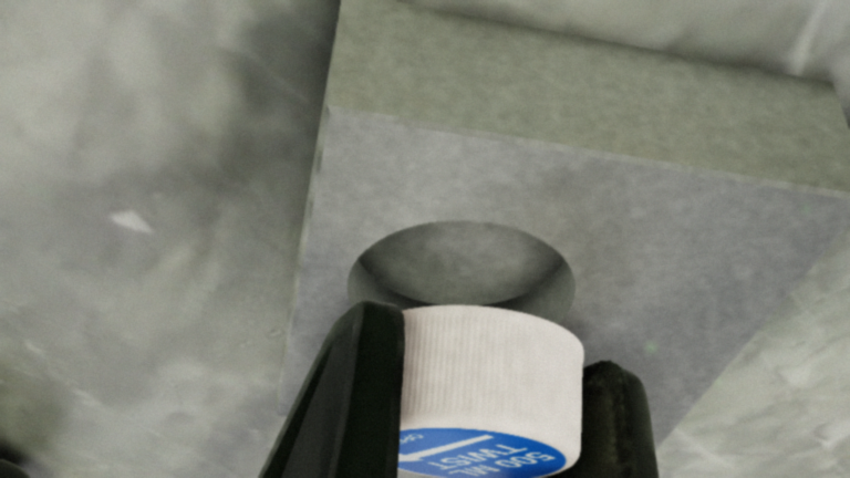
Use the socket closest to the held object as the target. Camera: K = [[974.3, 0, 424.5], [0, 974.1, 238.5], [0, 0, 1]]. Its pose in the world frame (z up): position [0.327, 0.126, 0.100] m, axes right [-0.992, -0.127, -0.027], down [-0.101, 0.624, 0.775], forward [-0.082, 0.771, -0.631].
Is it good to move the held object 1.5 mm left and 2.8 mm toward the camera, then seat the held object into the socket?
Not yet. Tilt the held object's rear end 3° right and 12° toward the camera, pivoting on its leading end. Then make that move, and guide it straight in.
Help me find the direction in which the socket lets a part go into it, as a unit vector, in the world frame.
[0.00, 0.00, -1.00]
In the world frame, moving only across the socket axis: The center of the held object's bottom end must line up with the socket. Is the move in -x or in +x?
+x
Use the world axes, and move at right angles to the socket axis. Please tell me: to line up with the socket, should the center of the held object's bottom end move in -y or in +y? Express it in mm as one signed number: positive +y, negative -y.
-2.5
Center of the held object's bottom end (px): (472, 347)
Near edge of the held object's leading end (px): (471, 304)
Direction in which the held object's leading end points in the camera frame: [0.08, -0.89, 0.45]
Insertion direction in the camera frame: [0.03, -0.78, 0.63]
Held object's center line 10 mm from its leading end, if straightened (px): (472, 413)
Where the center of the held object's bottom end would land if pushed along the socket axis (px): (471, 305)
